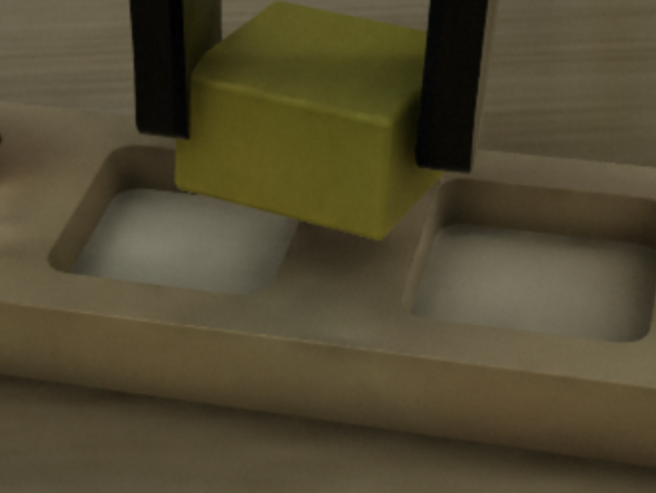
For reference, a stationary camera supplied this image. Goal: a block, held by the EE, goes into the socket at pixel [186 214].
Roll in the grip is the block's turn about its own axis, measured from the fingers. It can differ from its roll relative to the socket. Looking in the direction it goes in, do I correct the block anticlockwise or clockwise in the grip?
anticlockwise
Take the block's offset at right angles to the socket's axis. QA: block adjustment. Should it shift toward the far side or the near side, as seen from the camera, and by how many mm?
Far side, 13.2 mm
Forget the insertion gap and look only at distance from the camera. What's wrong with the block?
Too close to the camera.
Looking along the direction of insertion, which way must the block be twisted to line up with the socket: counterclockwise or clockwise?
counterclockwise
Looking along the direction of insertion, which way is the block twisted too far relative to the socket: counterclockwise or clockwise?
clockwise
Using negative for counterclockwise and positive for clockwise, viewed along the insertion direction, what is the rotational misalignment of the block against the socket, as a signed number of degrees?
+12°
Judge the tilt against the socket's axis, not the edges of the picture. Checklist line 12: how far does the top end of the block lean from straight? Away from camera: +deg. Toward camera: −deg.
5°
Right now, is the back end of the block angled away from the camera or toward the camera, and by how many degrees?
Away from the camera, 5 degrees
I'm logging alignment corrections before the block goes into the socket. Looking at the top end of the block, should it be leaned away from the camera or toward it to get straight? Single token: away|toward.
toward
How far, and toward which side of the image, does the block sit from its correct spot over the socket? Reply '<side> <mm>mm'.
right 19.5mm
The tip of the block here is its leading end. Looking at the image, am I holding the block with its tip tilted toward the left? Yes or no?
Yes
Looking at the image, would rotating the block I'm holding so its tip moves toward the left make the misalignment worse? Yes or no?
Yes
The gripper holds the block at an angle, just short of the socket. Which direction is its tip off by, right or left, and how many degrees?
Left, 4 degrees
